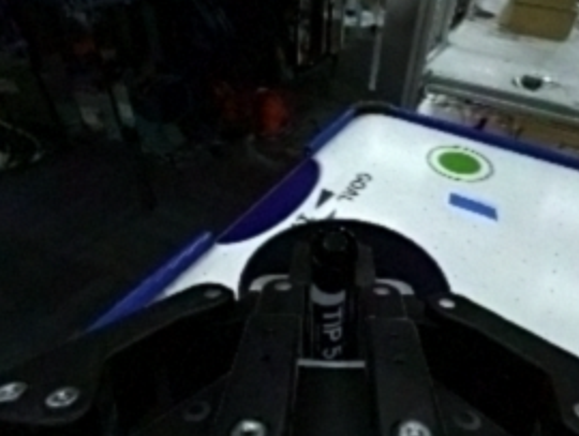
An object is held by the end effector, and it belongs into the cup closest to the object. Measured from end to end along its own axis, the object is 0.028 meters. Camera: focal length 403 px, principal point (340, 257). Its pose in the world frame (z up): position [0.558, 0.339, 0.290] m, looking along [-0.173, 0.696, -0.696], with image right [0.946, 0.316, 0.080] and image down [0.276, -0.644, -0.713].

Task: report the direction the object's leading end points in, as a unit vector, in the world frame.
[-0.08, 0.29, -0.95]
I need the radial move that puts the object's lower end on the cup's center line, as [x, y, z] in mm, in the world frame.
[6.4, 2.2, 0.0]
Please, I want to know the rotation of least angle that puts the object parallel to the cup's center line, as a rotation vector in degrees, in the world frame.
[-17, -5, 0]
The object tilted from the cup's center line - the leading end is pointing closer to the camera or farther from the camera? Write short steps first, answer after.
If it were straight, the object would be seen about 43° from end-on
It's seen about 25° from end-on
Its rear end leans 43 - 25 = 18° closer to the camera, so its leading end points farther from the camera
=> Farther
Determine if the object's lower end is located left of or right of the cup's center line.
Left
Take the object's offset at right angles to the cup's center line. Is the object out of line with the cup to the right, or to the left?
left
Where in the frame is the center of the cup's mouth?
(346, 284)
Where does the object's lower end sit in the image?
(331, 276)
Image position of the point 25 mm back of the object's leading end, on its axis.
(334, 245)
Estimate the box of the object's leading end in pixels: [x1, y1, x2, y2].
[311, 259, 351, 294]
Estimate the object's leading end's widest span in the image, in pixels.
40 px
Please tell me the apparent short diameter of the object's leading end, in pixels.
36 px
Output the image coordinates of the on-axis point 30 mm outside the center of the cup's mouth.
(354, 229)
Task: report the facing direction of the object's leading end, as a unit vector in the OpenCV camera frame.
[-0.06, 0.47, 0.88]
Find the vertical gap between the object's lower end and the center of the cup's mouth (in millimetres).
4.7 mm
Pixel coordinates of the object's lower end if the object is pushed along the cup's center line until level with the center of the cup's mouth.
(330, 284)
